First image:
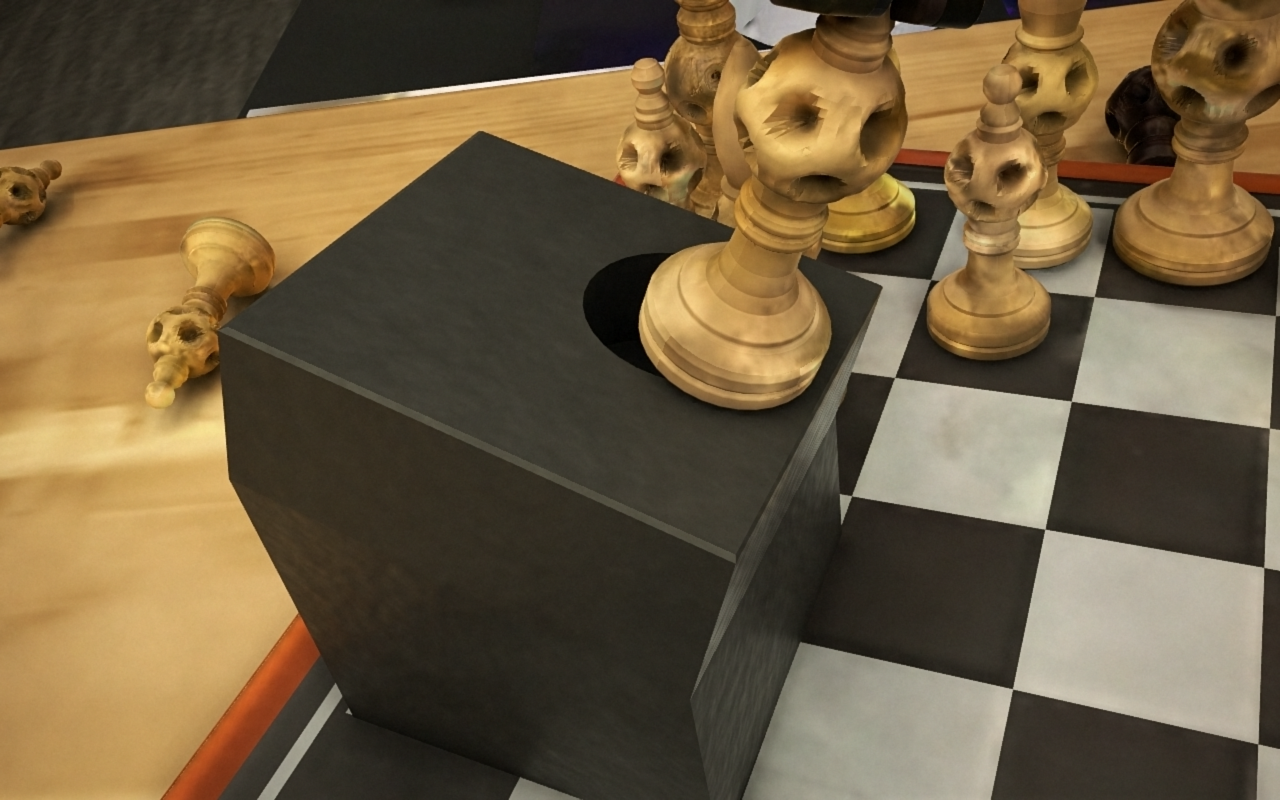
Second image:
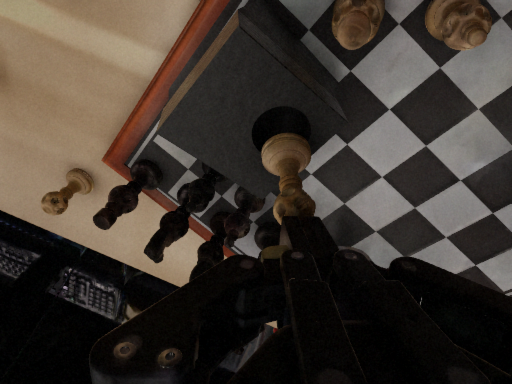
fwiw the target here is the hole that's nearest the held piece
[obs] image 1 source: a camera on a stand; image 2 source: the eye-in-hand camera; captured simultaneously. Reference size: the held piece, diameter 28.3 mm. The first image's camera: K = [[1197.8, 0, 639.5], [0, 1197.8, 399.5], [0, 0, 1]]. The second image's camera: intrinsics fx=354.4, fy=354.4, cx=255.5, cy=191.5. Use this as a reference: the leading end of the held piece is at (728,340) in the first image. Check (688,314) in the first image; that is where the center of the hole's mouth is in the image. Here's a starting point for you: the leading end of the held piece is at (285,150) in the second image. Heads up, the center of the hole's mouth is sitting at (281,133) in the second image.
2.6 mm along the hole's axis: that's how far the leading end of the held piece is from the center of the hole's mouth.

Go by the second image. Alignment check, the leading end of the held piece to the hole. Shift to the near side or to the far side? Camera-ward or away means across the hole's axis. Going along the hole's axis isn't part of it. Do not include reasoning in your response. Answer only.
Near side

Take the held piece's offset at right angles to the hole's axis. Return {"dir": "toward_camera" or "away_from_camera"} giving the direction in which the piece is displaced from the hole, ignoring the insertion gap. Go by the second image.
{"dir": "away_from_camera"}

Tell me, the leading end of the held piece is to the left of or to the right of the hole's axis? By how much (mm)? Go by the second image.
0 mm

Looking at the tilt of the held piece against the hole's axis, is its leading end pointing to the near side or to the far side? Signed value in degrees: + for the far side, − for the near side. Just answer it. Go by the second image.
-9

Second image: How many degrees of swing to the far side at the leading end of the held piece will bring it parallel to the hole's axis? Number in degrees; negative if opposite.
9

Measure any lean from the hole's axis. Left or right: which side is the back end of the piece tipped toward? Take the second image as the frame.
Left

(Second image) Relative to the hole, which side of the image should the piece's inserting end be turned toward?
Left
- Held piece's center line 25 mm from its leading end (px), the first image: (775,218)
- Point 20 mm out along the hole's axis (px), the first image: (714,208)
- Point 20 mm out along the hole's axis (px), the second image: (285,153)
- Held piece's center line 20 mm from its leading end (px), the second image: (289,175)
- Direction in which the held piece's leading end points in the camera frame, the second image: [-0.04, -0.75, 0.66]
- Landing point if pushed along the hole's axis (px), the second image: (284,148)
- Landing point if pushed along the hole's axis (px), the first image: (724,354)

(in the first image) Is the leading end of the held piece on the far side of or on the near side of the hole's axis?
Near side

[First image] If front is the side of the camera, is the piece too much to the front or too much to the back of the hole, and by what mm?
Too much to the front, 8 mm.
